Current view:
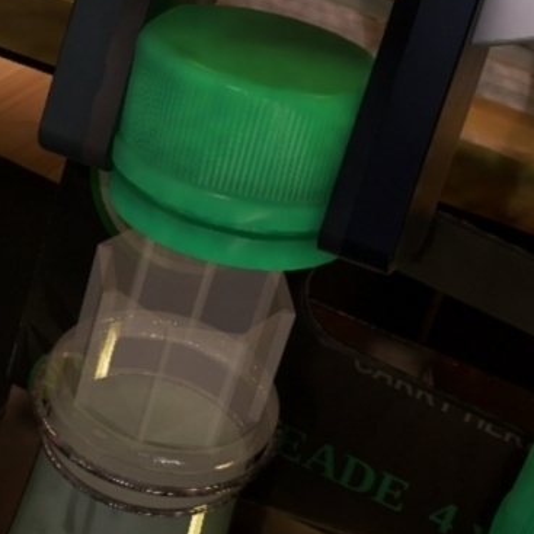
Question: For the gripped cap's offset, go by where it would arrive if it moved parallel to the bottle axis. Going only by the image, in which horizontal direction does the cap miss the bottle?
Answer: Rightward

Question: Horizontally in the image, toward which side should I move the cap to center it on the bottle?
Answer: The left.

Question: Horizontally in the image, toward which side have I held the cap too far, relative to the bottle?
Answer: The right.

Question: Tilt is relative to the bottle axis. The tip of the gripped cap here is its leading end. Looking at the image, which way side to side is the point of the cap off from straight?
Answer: Right

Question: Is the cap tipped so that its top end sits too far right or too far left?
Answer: left

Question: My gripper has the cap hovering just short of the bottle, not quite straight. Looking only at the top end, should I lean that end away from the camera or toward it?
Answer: Toward the camera.

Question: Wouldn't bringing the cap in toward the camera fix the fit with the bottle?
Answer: Yes

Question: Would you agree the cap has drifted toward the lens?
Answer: No
